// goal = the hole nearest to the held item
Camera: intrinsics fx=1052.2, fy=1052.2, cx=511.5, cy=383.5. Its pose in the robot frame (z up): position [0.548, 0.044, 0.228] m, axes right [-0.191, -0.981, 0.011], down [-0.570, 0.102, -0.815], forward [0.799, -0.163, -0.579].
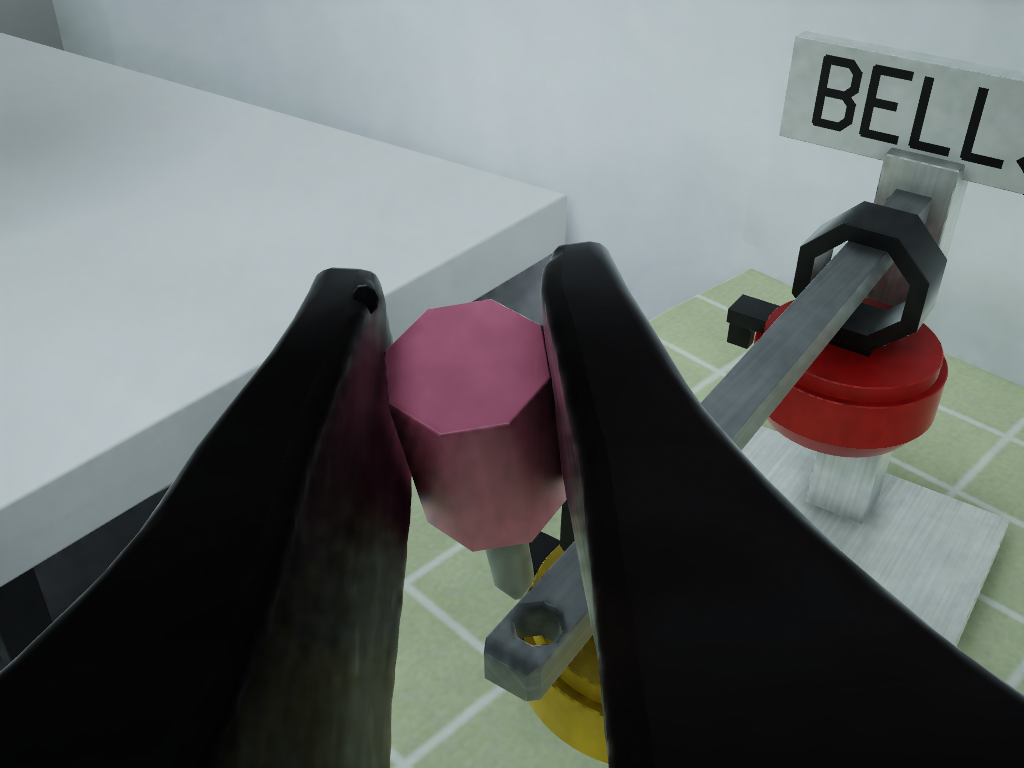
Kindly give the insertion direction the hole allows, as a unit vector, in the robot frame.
[0.00, 0.00, -1.00]
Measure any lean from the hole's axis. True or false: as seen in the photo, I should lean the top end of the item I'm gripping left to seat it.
False
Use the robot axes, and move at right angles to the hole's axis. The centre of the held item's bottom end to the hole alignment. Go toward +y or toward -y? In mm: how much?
-y, 3.7 mm
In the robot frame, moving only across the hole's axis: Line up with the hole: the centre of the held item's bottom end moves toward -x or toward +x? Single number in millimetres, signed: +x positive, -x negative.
+3.5
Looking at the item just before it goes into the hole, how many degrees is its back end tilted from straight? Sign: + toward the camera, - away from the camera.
+18.0°
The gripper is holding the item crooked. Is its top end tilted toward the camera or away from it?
toward
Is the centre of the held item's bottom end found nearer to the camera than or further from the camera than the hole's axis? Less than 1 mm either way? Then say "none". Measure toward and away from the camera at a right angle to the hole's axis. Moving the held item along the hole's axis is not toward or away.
nearer
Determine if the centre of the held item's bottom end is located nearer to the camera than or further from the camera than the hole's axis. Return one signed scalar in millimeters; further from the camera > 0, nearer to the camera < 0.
-4.3
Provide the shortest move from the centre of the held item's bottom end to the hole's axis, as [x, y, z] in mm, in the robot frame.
[3.5, -3.7, 0.0]
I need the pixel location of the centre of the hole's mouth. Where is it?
(537, 623)
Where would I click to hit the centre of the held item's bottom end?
(517, 592)
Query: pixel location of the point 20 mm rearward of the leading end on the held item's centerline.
(500, 514)
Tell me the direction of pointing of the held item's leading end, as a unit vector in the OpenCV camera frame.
[0.10, 0.60, 0.80]
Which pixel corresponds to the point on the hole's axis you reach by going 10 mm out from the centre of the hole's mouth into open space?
(539, 571)
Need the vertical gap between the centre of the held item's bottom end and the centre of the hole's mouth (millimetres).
10.4 mm
